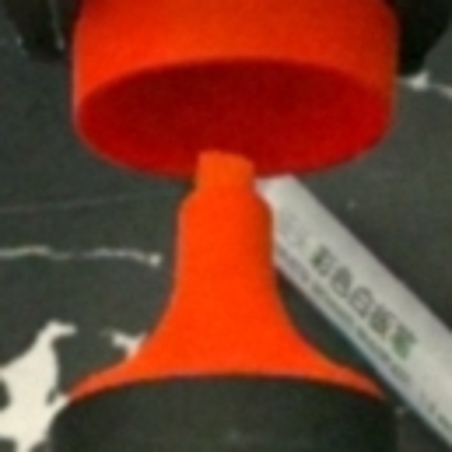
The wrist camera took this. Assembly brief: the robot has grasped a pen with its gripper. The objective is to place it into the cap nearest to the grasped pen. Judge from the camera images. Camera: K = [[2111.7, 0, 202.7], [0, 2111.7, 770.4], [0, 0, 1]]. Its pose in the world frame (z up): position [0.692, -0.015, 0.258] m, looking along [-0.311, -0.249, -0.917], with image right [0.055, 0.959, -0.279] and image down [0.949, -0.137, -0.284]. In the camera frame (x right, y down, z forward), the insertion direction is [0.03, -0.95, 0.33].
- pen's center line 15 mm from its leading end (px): [224, 301]
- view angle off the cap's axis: 54 degrees
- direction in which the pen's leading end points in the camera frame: [0.01, -0.92, 0.39]
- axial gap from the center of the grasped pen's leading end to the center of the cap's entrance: 2.8 mm
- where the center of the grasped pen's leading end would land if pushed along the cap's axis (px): [226, 122]
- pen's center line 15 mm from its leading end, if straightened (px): [221, 309]
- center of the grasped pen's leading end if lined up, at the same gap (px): [232, 150]
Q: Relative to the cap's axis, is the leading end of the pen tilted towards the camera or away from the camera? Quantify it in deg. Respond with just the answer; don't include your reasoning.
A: 4 degrees away
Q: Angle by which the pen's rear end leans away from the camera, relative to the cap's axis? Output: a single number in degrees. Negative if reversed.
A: -4
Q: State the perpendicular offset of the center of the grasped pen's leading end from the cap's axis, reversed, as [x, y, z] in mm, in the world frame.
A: [0.0, 0.6, 0.0]
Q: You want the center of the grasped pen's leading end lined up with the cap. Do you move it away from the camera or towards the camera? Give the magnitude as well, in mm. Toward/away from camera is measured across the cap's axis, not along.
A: 0.1 mm towards
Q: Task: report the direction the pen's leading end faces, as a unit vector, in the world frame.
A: [-0.99, 0.04, -0.10]
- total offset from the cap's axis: 0.6 mm
